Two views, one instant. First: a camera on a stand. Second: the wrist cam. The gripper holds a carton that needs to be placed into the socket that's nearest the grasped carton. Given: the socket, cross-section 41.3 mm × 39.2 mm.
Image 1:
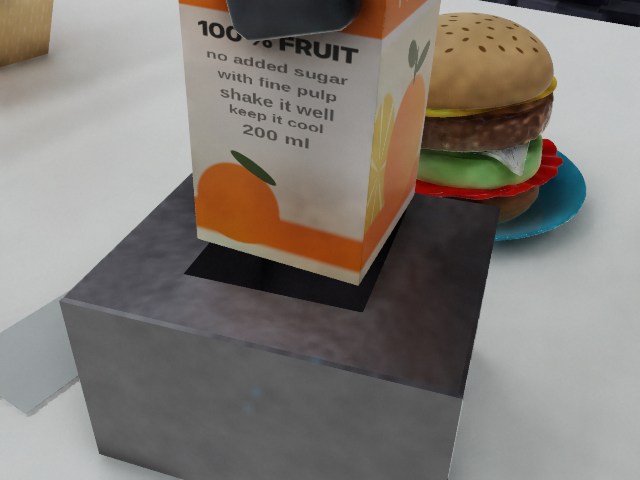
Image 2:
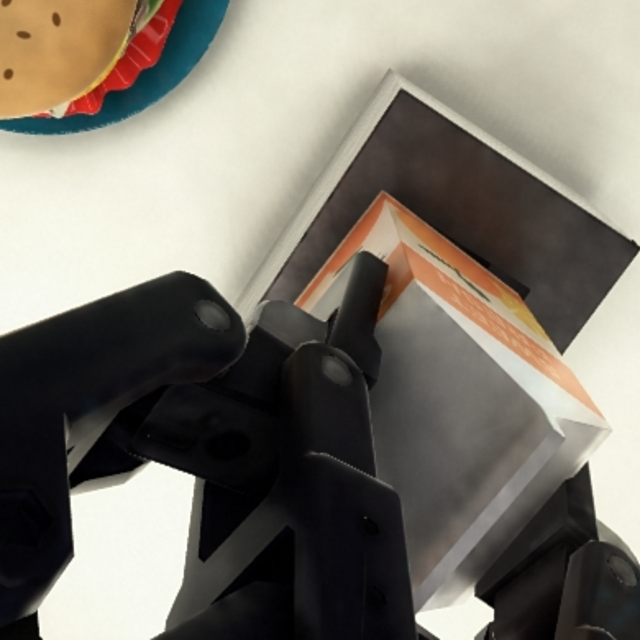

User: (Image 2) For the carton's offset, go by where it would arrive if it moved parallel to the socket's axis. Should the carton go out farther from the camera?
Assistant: Yes
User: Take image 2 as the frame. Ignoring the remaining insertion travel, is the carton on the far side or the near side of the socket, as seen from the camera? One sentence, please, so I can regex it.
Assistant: It is on the near side.
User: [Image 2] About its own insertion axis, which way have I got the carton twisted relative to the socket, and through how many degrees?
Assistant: Clockwise, through 4.6 degrees.
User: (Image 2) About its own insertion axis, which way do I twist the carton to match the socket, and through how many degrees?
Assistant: Counterclockwise, through 4.6 degrees.
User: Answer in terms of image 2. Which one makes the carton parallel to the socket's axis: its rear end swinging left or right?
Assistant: left
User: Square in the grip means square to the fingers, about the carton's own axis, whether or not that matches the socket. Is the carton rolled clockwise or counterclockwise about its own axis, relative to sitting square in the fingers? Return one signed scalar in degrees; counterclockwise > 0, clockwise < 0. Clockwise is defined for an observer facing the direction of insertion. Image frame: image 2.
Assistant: -0.7
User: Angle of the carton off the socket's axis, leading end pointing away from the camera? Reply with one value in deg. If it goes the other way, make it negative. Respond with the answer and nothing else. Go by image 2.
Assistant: 1.6
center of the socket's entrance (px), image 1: [303, 239]
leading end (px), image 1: [312, 215]
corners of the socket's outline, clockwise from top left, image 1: [258, 183], [406, 209], [363, 313], [183, 273]
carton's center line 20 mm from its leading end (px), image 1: [316, 135]
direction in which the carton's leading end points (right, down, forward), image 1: [-0.05, 0.82, 0.57]
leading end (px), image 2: [400, 306]
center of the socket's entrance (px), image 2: [410, 311]
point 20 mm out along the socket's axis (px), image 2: [417, 341]
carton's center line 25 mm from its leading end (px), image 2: [411, 341]
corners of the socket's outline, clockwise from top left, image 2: [382, 193], [532, 289], [435, 422], [288, 333]
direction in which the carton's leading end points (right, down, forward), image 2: [-0.06, -0.22, 0.97]
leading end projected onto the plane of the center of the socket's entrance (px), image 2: [399, 300]
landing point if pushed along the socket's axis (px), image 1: [312, 232]
